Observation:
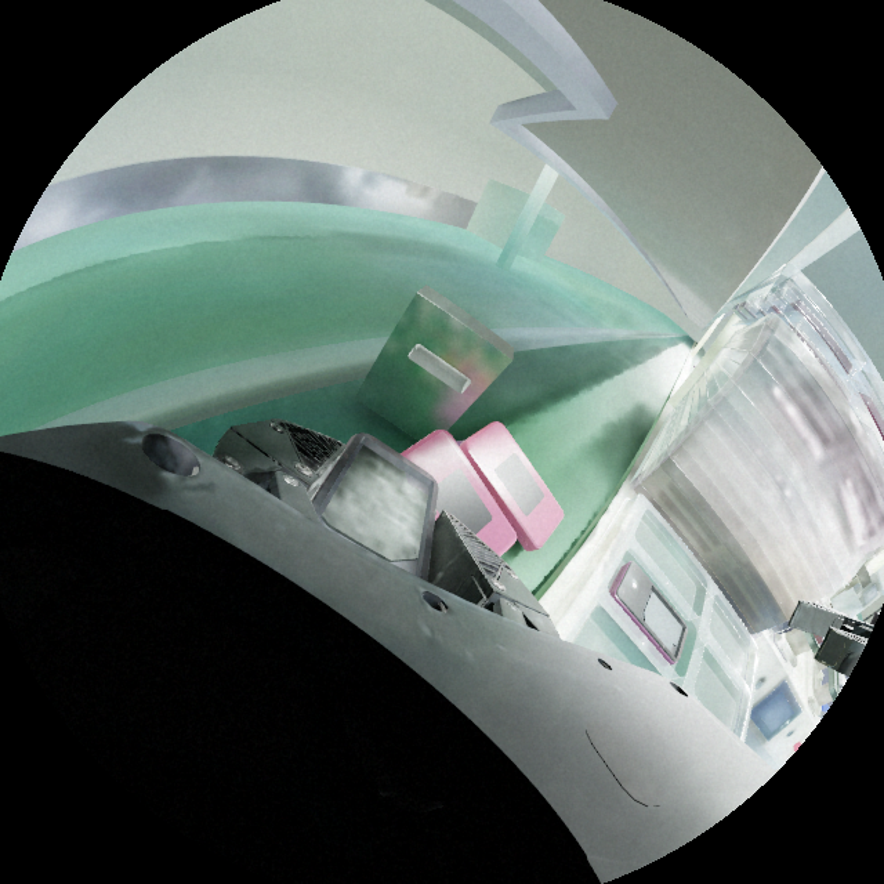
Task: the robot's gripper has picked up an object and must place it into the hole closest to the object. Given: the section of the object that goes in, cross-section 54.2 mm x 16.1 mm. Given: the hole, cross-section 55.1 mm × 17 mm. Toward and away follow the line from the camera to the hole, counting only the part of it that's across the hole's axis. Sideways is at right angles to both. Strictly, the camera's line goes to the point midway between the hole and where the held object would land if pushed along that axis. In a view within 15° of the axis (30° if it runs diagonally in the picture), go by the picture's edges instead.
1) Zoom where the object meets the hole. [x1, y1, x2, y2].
[200, 250, 540, 590]
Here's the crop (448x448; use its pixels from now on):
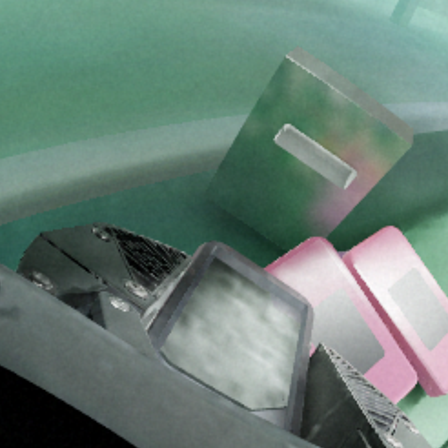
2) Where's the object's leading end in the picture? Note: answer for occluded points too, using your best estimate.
[255, 281]
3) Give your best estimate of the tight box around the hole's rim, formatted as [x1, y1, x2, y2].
[272, 121, 359, 190]
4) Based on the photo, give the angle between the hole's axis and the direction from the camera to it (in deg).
31 degrees
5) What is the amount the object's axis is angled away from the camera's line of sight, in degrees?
32 degrees
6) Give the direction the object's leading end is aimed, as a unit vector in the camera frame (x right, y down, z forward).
[0.06, -0.44, 0.90]
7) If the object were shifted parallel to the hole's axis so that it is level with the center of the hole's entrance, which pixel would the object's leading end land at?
[319, 155]
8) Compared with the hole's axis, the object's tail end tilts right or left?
right
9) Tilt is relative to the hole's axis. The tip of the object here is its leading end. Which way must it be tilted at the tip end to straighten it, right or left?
right
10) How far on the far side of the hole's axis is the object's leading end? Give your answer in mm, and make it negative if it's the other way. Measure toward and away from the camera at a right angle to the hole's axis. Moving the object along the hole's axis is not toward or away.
-2
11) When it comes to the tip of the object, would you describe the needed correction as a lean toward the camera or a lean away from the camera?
Toward
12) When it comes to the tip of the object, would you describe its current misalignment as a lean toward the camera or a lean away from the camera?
Away
